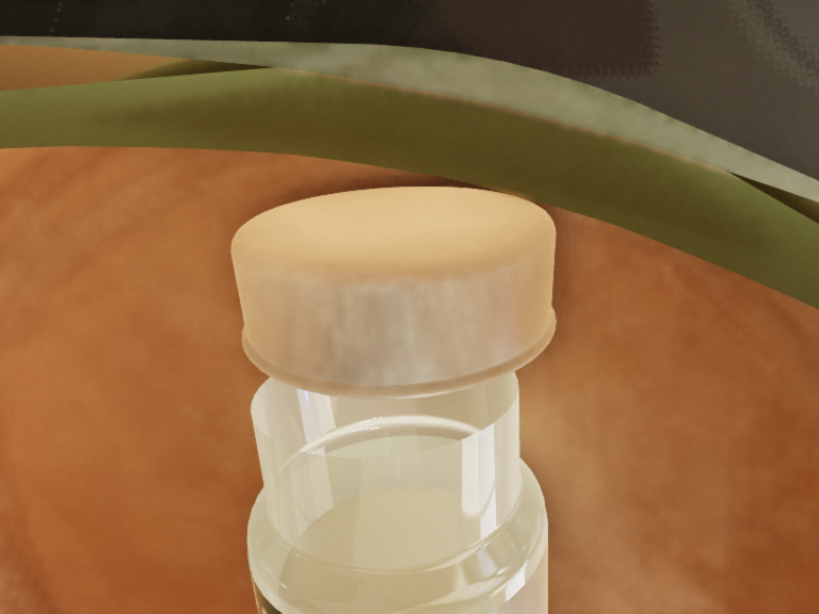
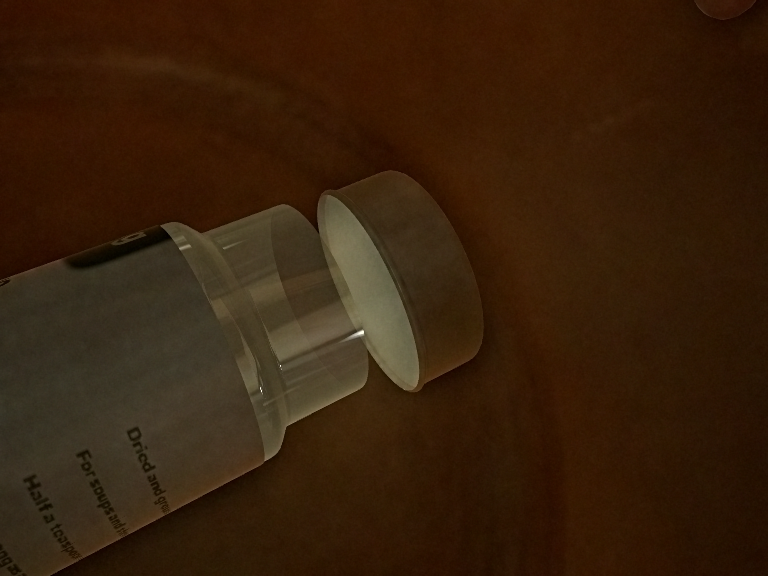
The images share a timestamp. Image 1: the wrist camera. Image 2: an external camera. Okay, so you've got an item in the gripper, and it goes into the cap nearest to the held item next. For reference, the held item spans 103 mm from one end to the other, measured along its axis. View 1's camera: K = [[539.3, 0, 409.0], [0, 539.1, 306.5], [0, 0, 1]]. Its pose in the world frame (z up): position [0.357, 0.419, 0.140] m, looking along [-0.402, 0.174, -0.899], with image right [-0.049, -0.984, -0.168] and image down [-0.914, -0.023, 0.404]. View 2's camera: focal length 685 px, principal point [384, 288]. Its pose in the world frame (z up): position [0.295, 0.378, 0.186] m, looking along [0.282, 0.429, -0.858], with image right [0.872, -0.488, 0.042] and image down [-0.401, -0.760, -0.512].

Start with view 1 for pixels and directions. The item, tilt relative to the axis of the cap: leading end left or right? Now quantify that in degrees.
Left, 1°

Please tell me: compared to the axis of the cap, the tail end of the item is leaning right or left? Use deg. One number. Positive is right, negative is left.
1

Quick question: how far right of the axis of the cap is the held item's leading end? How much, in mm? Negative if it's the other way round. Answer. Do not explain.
-2

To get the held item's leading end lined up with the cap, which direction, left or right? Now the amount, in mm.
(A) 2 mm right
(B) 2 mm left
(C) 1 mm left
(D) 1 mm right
A

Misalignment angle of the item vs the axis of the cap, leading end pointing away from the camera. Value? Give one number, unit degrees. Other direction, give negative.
6

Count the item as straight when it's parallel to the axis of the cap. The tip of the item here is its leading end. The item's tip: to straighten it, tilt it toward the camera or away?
Toward, by 6°.

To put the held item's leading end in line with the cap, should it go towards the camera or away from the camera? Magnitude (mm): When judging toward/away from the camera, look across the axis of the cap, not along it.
Away, 2 mm

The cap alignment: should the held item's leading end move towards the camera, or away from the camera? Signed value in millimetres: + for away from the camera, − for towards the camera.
2
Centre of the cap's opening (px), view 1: [399, 315]
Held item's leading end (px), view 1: [385, 384]
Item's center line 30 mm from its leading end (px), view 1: [402, 561]
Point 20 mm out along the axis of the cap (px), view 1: [406, 438]
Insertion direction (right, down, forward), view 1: [-0.05, -0.92, -0.40]
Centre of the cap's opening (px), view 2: [366, 293]
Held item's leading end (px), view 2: [316, 298]
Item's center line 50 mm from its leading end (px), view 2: [26, 425]
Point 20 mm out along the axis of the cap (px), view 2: [266, 339]
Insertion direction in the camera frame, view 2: [0.87, -0.40, 0.28]
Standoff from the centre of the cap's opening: 9 mm
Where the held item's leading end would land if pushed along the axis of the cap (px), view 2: [361, 278]
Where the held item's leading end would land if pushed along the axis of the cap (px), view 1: [380, 323]

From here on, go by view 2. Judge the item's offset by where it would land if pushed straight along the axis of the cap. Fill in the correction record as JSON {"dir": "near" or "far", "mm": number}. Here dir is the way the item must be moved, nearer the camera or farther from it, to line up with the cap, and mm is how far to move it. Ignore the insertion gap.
{"dir": "far", "mm": 1}

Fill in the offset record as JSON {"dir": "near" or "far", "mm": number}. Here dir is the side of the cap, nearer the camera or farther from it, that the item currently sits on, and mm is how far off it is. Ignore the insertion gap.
{"dir": "near", "mm": 1}
